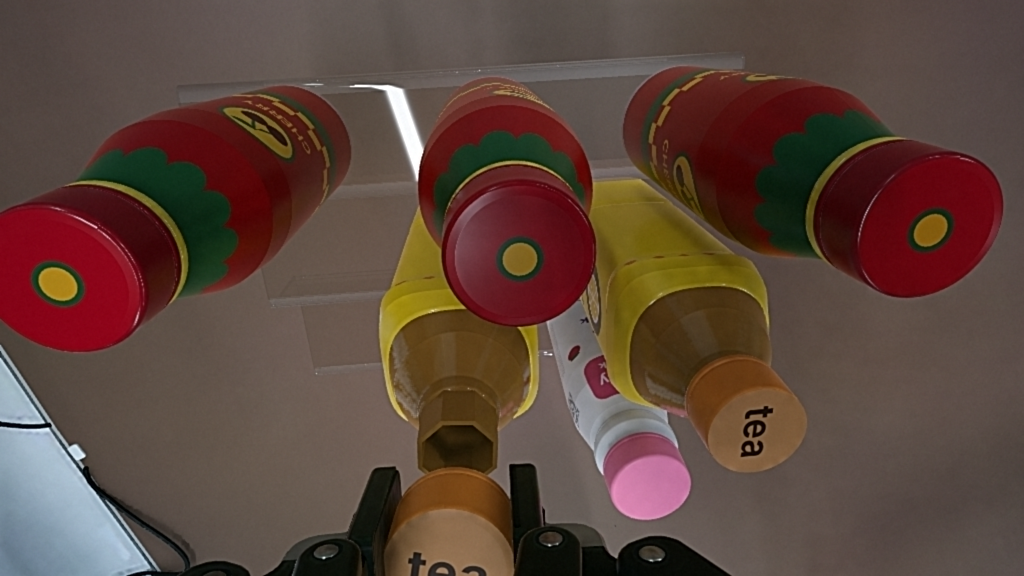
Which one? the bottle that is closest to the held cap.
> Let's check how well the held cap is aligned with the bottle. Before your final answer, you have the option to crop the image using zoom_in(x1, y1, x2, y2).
zoom_in(310, 336, 550, 576)
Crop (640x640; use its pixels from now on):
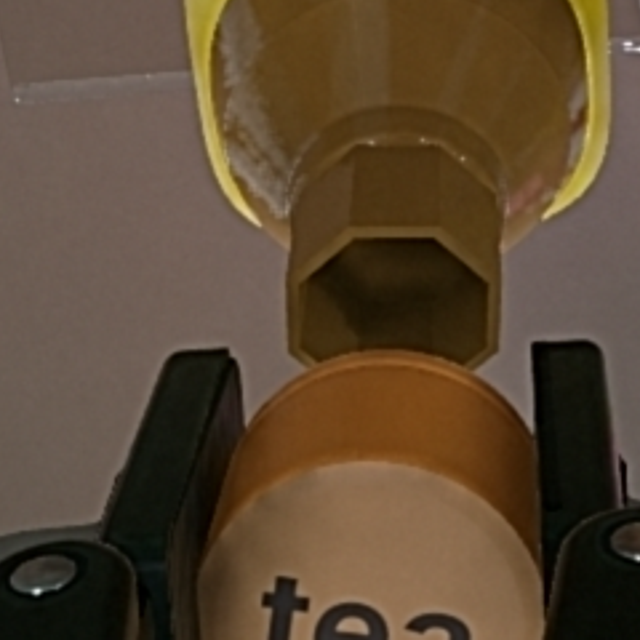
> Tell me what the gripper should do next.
Tilt the held cap's back end 3° right and 14° to the far side, pivoting on its leading end. Then push it straight on.
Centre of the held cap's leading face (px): [389, 496]
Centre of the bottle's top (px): [393, 316]
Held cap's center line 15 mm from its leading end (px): [375, 587]
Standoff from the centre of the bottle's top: 27 mm
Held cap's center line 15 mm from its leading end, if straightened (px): [384, 623]
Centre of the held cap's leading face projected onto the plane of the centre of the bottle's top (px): [395, 317]
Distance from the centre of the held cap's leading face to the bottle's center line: 0 mm
